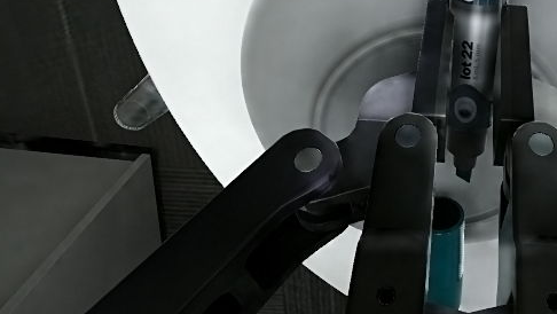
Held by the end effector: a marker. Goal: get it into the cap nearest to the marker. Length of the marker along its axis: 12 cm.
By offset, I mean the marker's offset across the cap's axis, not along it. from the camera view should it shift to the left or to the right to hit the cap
to the left
